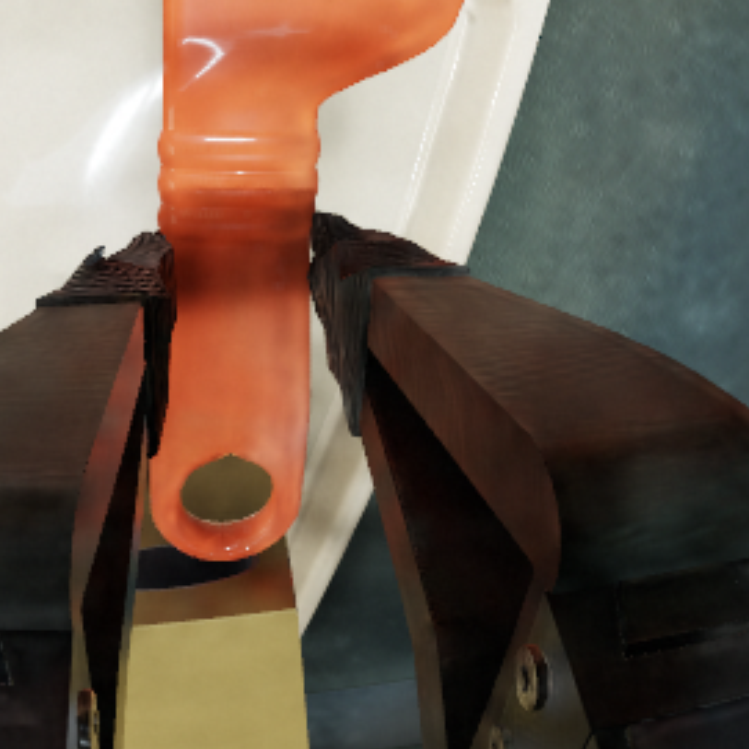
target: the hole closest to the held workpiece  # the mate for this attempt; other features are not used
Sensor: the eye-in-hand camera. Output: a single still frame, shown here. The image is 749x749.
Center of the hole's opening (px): (171, 566)
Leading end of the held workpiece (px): (219, 551)
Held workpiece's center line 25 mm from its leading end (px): (230, 442)
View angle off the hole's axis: 47°
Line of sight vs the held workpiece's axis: 45°
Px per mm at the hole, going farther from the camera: 3.9
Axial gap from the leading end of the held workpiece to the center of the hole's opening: 0.8 mm
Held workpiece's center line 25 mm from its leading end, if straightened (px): (203, 439)
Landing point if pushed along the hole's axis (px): (220, 554)

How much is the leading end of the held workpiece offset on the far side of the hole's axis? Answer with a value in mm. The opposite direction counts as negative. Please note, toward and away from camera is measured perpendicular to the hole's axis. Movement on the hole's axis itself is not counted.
0.9

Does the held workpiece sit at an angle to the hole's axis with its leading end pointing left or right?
Left

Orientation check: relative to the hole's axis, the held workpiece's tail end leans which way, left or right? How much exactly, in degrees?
10° right

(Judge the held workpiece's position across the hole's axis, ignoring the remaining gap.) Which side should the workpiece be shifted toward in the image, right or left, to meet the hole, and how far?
Left, 8.8 mm

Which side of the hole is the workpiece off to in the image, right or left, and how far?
Right, 8.8 mm

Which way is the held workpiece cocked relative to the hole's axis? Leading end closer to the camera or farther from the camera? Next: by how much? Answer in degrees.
4° farther
